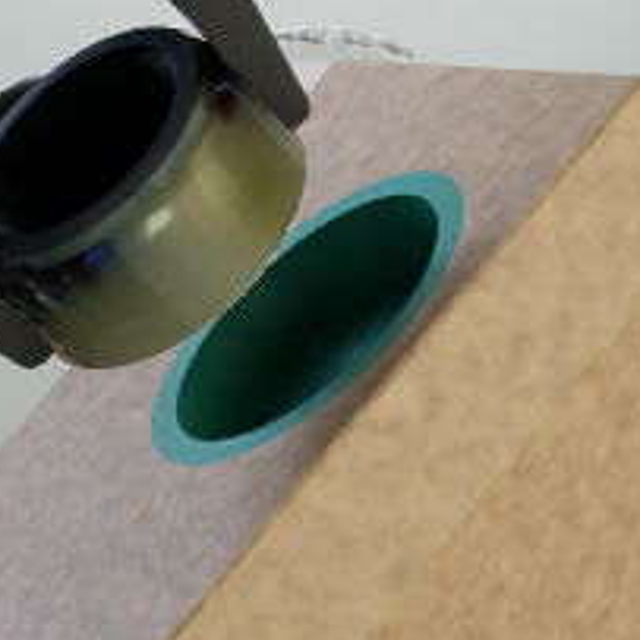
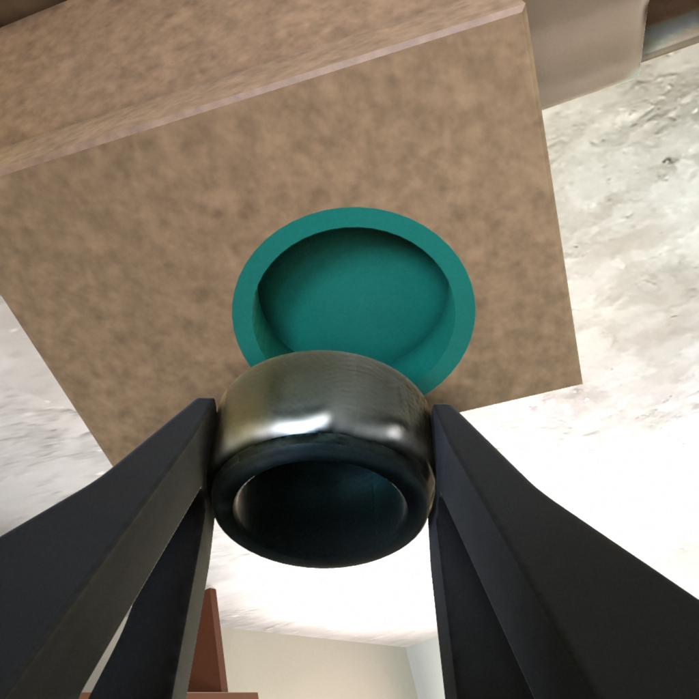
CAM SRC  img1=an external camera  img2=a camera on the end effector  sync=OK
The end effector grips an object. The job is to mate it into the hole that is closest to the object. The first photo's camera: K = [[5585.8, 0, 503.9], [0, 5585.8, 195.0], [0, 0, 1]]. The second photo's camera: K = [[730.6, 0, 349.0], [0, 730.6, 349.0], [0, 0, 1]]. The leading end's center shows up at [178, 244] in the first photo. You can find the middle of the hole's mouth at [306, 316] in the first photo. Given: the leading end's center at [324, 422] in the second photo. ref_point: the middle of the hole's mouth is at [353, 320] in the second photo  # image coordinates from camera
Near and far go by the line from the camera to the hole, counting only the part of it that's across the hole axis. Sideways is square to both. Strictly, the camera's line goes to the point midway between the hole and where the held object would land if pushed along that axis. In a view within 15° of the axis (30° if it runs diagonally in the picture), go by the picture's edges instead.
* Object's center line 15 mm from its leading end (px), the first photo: [94, 156]
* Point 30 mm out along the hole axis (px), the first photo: [132, 127]
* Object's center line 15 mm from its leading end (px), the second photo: [321, 498]
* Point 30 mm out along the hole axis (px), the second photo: [355, 427]
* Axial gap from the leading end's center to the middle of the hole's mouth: 19.5 mm
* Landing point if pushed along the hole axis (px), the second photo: [326, 356]
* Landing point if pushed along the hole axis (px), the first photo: [292, 367]
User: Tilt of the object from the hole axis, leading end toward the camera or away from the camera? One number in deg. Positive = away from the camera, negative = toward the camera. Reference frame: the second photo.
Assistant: -9
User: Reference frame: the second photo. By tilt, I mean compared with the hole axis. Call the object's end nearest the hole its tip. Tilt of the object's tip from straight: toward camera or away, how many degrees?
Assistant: Toward, 9°
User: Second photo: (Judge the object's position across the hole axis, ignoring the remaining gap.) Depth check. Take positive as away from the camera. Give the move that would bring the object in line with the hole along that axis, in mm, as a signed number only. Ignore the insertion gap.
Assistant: -8.0
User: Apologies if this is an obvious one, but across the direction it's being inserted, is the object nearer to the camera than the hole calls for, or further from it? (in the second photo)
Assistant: further
